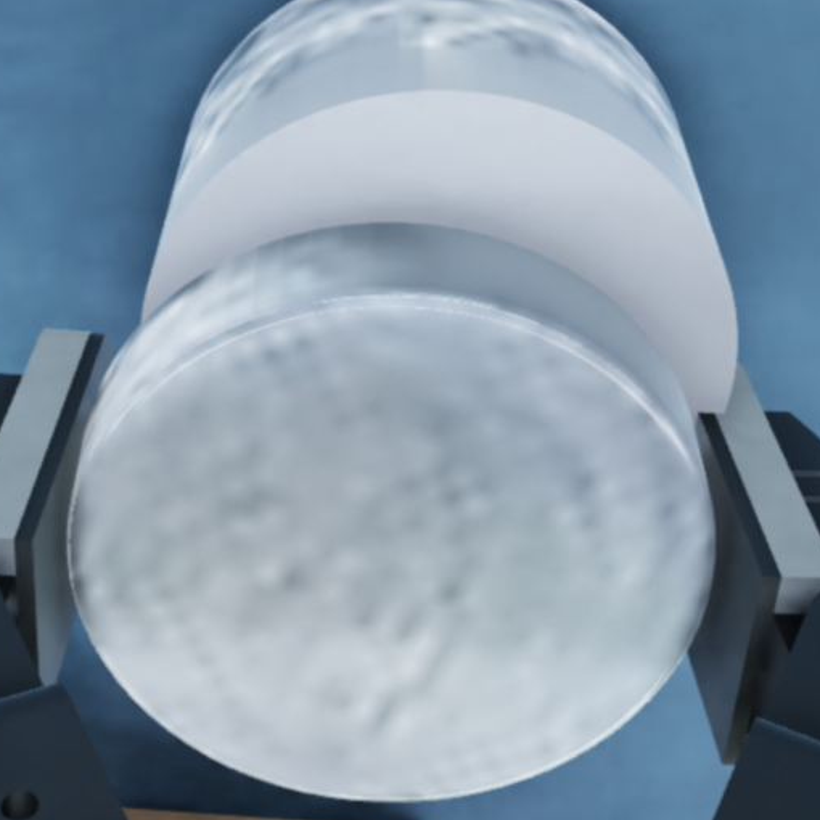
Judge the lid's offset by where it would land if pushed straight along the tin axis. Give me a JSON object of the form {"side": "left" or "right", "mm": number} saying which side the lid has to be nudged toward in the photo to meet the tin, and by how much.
{"side": "right", "mm": 4.7}
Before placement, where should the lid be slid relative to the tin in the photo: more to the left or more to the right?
It should be slid more to the right.
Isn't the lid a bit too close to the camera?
No
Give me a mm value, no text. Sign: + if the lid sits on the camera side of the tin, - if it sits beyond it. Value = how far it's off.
-13.1
